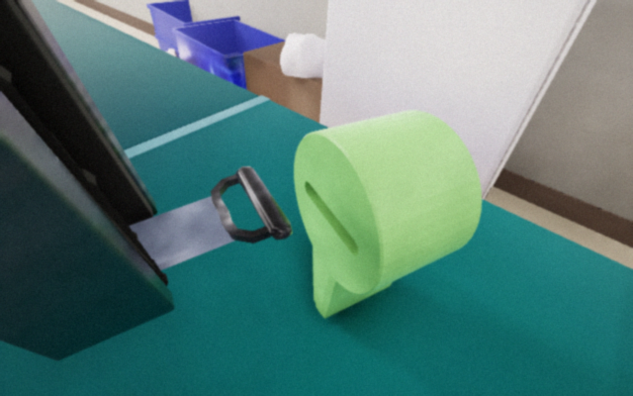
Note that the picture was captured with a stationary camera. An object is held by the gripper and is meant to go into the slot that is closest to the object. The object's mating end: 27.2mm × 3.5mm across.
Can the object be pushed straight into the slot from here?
No. Swing the object's back end 6° toward the top of the picture and 6° nearer to the camera, pivoting on its leading end. Twist it 4° clockwise, as seen from its back end. Shift the object 9.3 mm toward the bottom of the picture and 8.0 mm further from the camera. Then push it straight in.
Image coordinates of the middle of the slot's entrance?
[328, 215]
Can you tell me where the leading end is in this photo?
[270, 194]
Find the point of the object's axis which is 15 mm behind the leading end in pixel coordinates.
[207, 221]
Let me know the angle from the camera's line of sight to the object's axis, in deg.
81°
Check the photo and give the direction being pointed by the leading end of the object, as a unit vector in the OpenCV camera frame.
[0.88, -0.39, 0.28]
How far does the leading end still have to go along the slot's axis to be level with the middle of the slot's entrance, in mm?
15.9 mm
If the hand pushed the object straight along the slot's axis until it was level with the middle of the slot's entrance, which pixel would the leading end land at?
[329, 177]
